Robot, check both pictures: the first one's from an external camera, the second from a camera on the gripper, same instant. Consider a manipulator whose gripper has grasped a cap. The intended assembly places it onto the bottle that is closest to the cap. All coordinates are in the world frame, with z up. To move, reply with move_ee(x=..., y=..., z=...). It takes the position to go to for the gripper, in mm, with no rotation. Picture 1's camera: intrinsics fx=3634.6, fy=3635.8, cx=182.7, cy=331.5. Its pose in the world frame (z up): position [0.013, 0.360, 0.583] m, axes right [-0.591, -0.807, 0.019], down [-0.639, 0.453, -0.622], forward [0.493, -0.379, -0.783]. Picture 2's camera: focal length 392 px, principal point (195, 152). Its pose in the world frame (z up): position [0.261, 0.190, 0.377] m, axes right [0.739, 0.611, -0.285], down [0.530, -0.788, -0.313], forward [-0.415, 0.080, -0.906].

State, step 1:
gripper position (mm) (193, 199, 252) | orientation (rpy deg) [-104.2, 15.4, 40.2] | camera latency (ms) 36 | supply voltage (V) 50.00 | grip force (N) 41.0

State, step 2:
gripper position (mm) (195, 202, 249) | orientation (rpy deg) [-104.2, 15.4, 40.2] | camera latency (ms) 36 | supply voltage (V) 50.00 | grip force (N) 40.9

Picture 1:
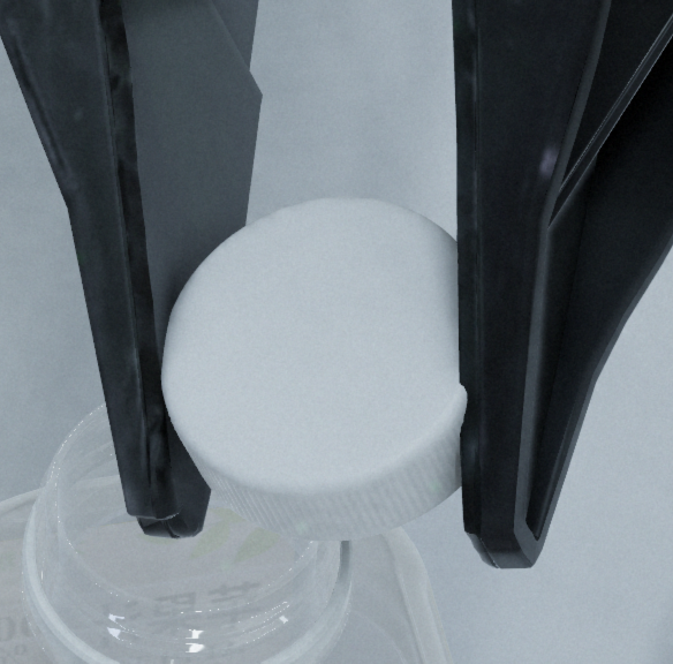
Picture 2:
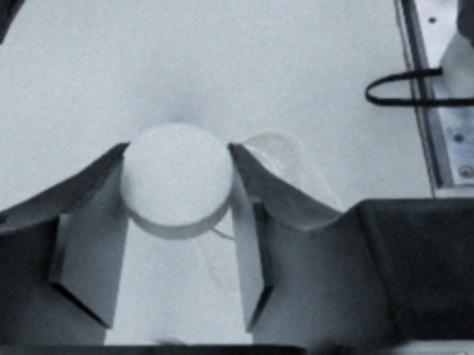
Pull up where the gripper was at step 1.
(193, 199, 252)
